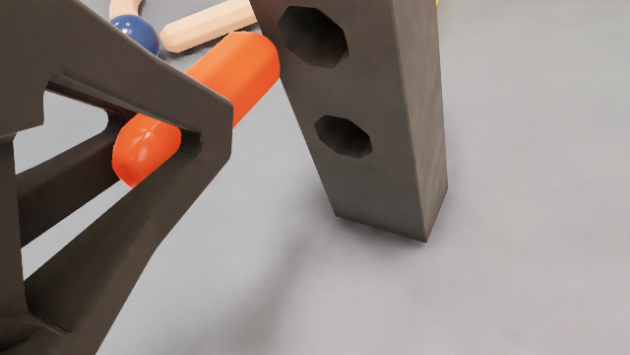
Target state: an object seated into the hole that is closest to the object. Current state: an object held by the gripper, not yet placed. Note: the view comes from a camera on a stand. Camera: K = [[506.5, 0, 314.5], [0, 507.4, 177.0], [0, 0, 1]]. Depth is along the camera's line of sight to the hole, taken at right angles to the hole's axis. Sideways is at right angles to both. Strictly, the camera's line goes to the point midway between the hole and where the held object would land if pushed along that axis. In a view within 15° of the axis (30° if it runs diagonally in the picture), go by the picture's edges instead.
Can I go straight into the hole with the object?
No. Swing the object's back end 7° right and 9° farther from the camera, pivoting on its leading end. Move the object 9.7 mm right and 9.2 mm closer to the camera. Then guide it straight in.
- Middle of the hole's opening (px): (312,38)
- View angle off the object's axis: 47°
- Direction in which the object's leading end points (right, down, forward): [0.46, -0.66, 0.60]
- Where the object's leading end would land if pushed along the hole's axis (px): (273,34)
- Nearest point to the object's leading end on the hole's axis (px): (301,55)
